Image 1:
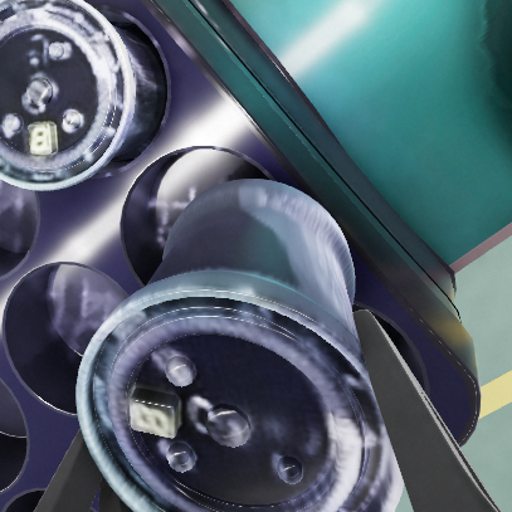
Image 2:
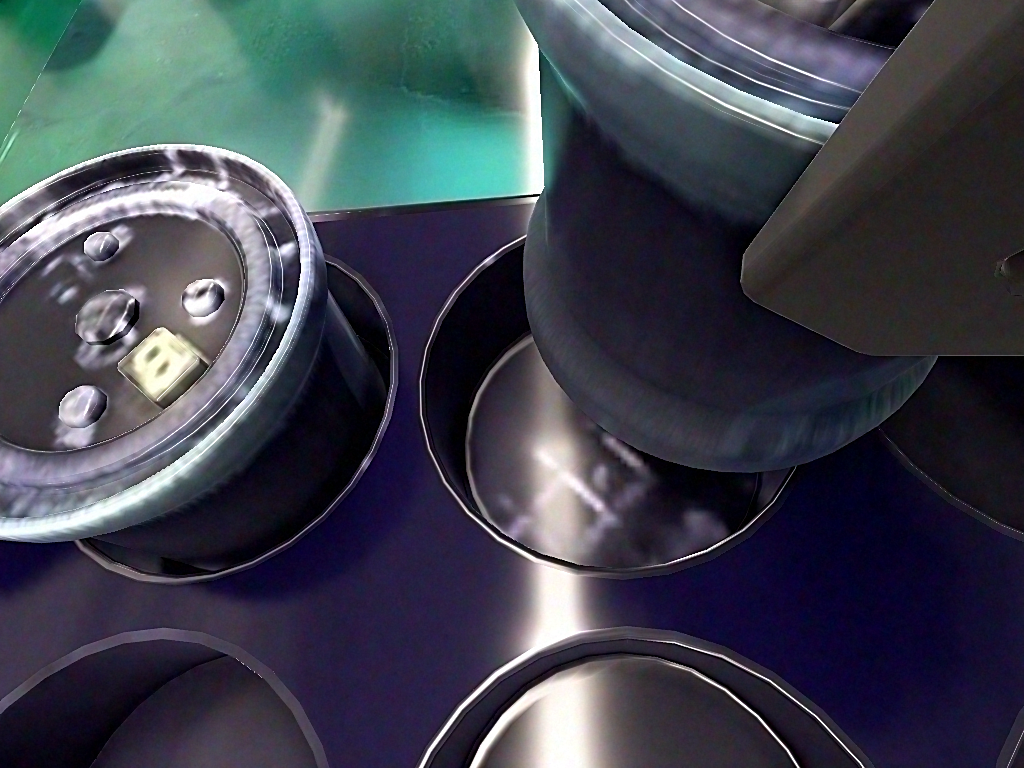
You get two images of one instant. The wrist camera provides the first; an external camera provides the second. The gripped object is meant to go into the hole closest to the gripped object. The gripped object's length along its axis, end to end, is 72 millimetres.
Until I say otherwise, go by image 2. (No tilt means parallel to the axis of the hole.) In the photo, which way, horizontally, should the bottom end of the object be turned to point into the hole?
Right
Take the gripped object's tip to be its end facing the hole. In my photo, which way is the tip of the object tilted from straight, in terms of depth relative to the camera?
Away from the camera
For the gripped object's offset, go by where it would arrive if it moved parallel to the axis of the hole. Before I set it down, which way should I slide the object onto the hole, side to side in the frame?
Left
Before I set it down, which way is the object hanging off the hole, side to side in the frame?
Right
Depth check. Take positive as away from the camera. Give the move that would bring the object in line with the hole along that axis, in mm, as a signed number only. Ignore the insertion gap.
-17
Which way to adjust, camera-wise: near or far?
Near.
